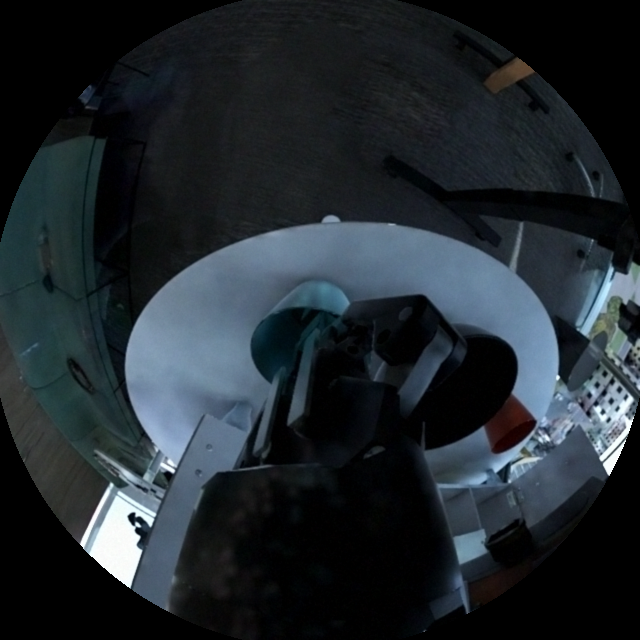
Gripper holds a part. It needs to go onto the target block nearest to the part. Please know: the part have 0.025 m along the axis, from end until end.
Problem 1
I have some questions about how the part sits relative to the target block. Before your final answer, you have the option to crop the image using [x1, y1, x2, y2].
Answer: [270, 260, 370, 360]
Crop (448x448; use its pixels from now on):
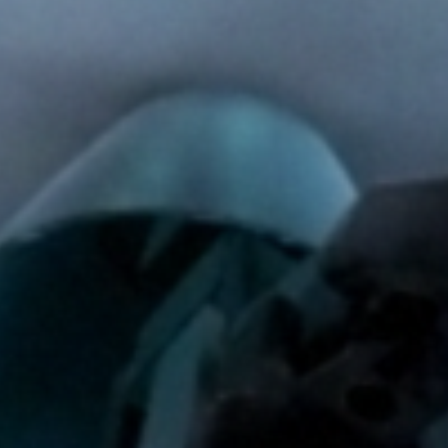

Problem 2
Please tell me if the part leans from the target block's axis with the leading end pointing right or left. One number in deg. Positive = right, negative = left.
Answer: 0

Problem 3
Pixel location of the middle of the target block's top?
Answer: (228,269)

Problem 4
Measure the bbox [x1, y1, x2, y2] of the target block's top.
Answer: [136, 183, 322, 349]

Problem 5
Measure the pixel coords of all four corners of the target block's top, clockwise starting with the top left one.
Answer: (217,183), (322,263), (238,349), (136,276)

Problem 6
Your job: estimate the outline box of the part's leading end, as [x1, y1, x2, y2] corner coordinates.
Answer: [140, 224, 341, 407]

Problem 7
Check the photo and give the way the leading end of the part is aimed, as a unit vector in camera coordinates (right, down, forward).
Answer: [0.06, -0.37, 0.93]

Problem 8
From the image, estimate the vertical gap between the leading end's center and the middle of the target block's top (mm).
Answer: 17.4

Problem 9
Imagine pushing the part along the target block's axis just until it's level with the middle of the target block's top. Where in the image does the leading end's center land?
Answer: (245,274)
